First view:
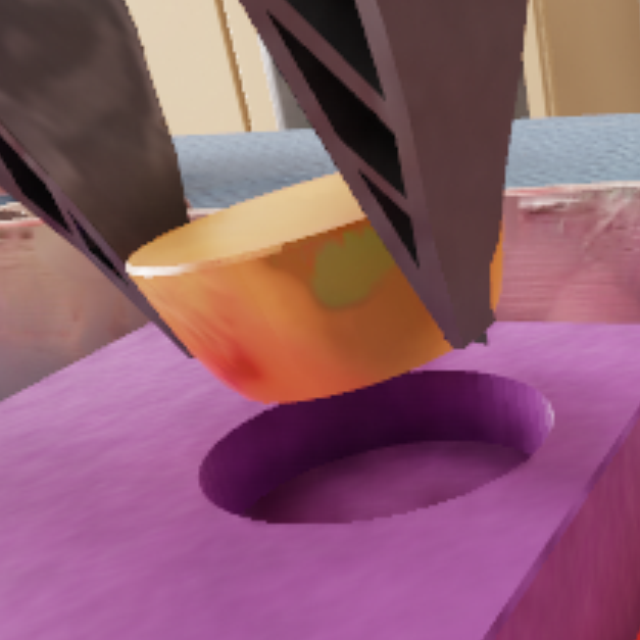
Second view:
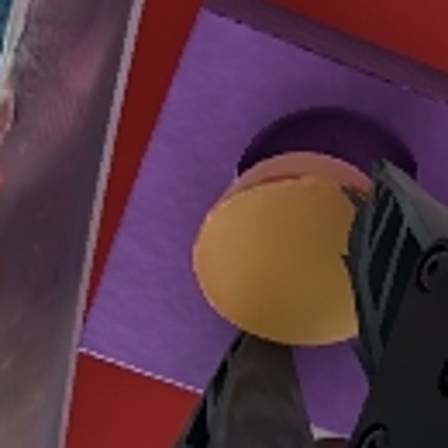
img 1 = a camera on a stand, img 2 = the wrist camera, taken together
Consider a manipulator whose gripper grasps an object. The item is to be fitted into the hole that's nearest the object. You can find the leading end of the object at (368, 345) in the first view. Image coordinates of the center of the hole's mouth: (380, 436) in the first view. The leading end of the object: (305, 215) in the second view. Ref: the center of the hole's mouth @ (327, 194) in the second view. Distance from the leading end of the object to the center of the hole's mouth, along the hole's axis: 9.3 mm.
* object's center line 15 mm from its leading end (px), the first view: (321, 216)
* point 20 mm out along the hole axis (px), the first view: (344, 264)
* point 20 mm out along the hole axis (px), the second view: (328, 241)
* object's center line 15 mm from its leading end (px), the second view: (302, 262)
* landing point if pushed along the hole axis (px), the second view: (305, 195)
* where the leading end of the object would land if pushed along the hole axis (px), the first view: (383, 421)
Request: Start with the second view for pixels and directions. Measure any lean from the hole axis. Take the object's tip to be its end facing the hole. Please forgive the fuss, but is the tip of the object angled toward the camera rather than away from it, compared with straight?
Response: Yes
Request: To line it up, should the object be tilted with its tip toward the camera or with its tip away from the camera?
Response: Tilt it 9° with its tip away from the camera.
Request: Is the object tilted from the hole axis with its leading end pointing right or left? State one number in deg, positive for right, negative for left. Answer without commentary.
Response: 2
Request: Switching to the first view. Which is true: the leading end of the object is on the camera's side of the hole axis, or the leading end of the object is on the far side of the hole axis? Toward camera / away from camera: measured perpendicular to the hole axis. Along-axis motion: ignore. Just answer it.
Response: far side
